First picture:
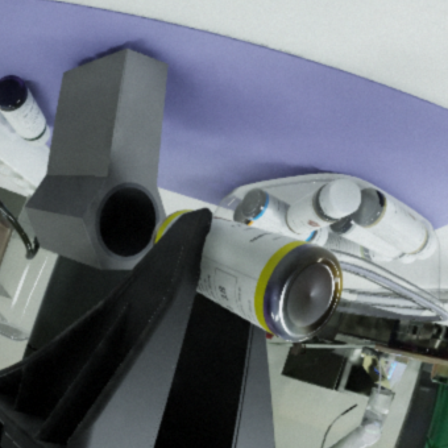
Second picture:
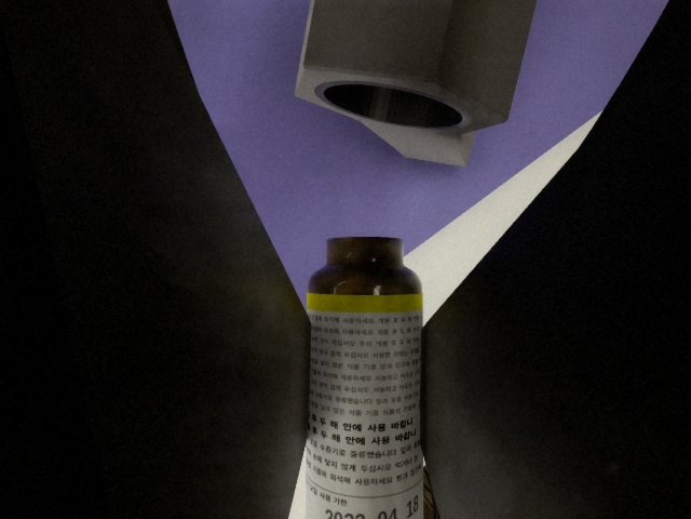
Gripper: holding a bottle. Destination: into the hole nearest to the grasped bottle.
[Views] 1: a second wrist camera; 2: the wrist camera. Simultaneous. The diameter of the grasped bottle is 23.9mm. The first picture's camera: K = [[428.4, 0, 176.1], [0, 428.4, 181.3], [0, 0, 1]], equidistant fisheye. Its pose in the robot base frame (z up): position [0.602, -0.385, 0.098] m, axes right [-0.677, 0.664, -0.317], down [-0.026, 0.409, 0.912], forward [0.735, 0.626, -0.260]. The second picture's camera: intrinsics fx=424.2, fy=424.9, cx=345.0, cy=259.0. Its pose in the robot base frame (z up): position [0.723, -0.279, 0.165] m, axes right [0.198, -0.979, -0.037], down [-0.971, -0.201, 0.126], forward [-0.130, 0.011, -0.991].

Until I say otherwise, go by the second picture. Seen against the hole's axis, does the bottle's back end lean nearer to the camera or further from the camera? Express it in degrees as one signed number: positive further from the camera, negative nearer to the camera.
-9.1
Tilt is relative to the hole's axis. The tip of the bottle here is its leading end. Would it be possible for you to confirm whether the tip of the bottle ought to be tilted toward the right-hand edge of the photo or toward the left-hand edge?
It ought to be tilted toward the right-hand edge.
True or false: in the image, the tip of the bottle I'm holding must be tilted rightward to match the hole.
True
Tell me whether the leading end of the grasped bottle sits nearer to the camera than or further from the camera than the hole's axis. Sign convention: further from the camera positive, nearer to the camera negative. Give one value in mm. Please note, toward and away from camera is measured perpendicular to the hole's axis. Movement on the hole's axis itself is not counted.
-3.2
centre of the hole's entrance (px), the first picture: [129, 222]
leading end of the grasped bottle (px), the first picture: [171, 237]
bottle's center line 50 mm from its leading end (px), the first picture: [259, 275]
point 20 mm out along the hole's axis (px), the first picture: [160, 227]
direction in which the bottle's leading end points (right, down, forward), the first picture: [-0.47, -0.09, 0.88]
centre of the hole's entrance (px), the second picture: [392, 108]
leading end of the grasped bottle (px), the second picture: [364, 240]
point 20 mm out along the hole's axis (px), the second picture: [372, 203]
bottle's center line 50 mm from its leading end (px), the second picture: [364, 484]
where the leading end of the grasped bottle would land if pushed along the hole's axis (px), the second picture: [392, 104]
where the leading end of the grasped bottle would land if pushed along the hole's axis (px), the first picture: [126, 229]
